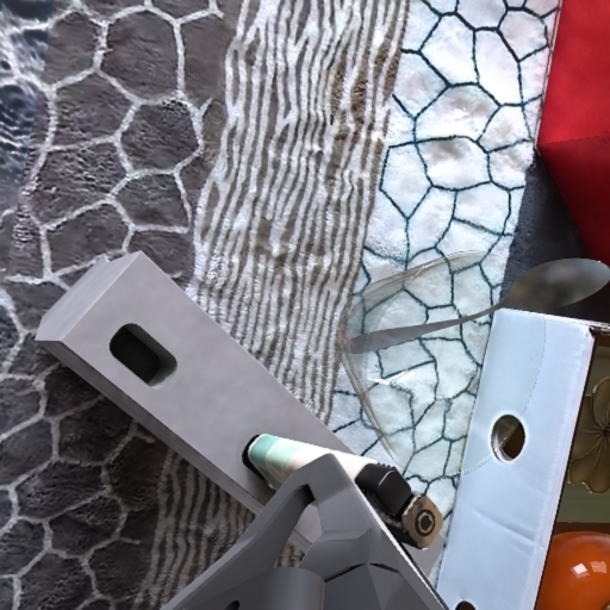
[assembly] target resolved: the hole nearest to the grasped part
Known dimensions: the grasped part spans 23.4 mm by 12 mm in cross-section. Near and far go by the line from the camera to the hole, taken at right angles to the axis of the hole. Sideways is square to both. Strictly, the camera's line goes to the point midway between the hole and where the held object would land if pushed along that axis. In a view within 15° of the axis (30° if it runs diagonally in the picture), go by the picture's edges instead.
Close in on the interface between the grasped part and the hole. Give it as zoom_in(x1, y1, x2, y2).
zoom_in(210, 290, 530, 610)
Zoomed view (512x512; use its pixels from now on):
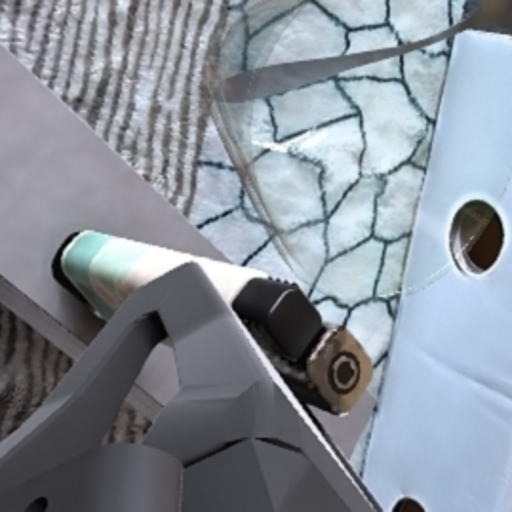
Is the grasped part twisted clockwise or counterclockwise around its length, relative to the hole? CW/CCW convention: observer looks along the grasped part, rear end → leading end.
Clockwise
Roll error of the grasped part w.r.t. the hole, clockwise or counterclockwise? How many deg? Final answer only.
9° clockwise
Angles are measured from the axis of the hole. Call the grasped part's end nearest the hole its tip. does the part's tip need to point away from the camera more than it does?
no
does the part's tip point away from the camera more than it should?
yes
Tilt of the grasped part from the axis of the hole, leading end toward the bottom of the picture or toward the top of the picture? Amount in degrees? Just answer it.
0°
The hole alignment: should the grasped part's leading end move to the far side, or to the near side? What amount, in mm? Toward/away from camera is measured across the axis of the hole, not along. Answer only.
0.4 mm to the near side
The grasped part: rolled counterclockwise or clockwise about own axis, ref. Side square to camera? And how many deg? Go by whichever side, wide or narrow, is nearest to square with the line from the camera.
27° clockwise
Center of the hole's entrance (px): (95, 276)
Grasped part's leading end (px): (100, 277)
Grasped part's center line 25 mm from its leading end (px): (153, 294)
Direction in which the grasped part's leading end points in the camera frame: [-0.49, 0.09, 0.87]
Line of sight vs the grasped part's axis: 28°
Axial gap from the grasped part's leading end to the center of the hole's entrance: 1.8 mm
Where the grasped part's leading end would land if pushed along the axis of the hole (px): (96, 275)
